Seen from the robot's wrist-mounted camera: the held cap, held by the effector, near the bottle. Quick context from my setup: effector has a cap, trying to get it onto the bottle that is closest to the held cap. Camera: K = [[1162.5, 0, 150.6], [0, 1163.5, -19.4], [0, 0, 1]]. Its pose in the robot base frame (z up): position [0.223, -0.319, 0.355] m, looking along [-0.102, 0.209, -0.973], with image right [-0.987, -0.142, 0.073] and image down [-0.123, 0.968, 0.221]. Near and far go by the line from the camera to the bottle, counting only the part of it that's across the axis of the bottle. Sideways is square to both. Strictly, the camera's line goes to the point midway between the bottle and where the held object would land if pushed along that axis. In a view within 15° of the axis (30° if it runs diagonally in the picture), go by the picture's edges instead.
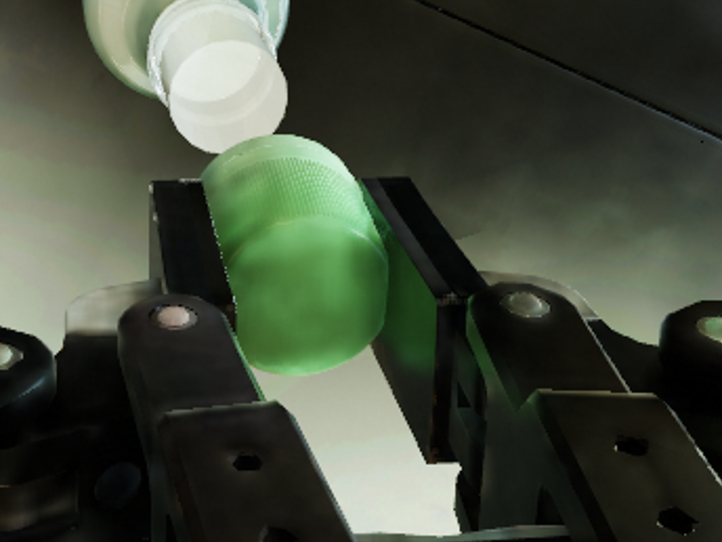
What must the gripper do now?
Tilt the cap's back end 3° to the right and 7° toward the viewer, pivoting on its leading end. Move the cap 6 mm toward the viewer. Then guide it straight on.

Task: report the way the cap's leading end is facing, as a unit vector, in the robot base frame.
[0.02, -0.13, -0.99]

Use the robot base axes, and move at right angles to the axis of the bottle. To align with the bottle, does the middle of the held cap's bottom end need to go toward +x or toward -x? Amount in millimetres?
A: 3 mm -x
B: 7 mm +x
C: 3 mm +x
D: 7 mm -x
C

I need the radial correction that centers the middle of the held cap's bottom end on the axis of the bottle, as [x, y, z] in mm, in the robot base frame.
[2.9, -5.8, 0.0]

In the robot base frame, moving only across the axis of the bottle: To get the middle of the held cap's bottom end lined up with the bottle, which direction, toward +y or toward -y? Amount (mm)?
-y, 6 mm

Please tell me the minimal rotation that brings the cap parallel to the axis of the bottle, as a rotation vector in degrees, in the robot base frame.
[7, 1, 0]
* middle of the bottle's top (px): (228, 98)
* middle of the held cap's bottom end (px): (272, 209)
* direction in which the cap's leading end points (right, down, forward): [-0.07, -0.34, 0.94]
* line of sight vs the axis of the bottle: 20°
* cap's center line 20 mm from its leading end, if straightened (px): (299, 272)
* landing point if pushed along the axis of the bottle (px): (239, 131)
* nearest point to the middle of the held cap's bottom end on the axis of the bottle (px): (259, 170)
